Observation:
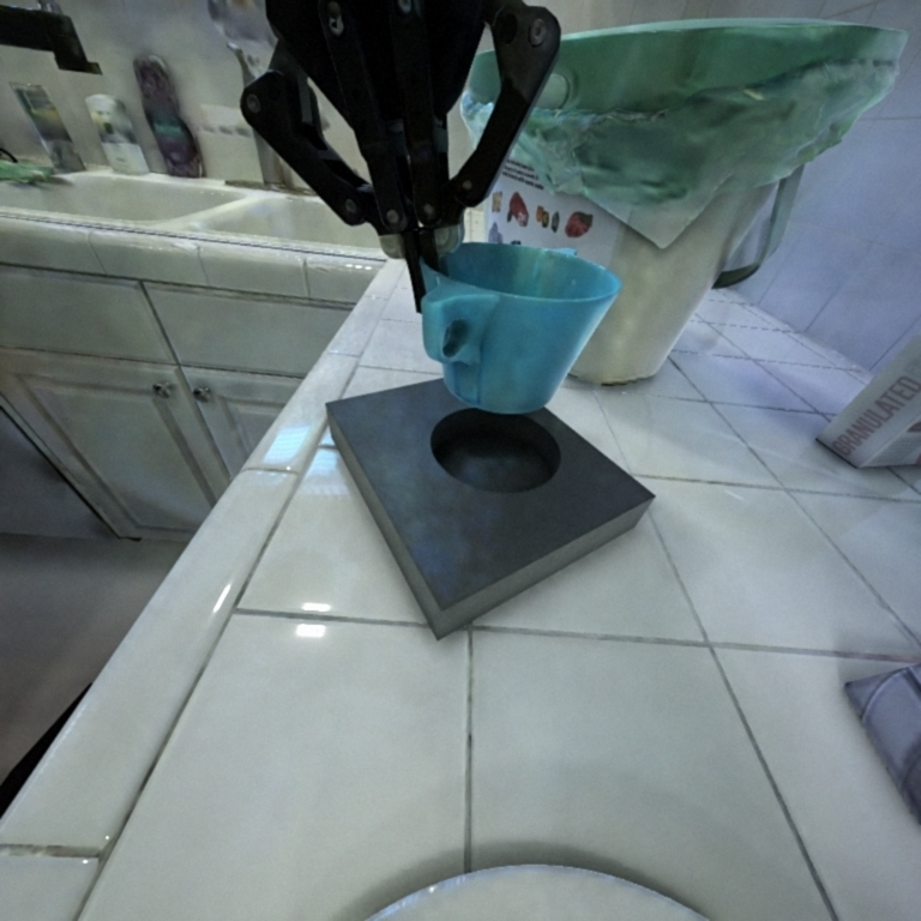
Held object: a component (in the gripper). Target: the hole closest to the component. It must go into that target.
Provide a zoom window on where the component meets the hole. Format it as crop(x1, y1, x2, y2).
crop(310, 190, 700, 580)
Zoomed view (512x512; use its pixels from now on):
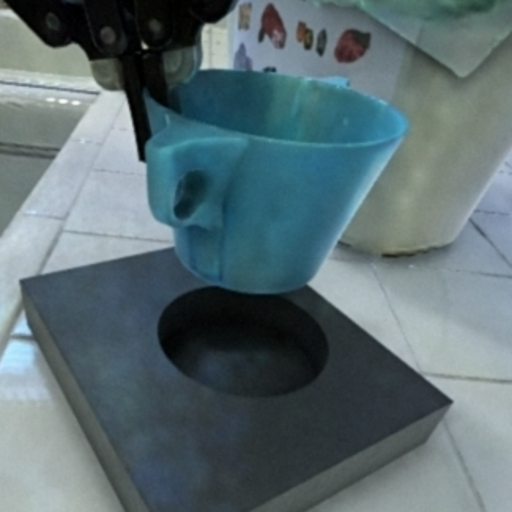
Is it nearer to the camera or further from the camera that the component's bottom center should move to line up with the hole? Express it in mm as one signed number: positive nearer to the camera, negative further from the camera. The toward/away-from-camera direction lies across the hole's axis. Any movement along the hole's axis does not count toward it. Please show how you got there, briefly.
Bottom at [246, 254], hole at [243, 333]
Gap along the axis ≈ 23.4 mm
Pushed straight in, it lands at [238, 295]
Its miss has a component of 36.5 px further from the camera
Scale that way ≈ 1.25 px/mm
Offset = 36.5 / 1.25 = 29.2 mm
Final answer: 29.2
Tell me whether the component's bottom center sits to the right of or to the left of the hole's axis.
Left
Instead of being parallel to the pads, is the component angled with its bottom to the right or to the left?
Left
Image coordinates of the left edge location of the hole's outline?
[159, 317]
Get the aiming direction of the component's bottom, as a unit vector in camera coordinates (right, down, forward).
[-0.10, 0.74, 0.67]
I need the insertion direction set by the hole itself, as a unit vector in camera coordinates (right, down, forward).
[-0.10, 0.73, 0.67]
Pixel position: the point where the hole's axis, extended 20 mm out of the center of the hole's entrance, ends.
[250, 297]
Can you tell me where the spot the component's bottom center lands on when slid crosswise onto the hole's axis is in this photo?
[252, 291]
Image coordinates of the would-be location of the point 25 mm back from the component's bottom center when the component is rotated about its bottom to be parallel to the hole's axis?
[256, 203]
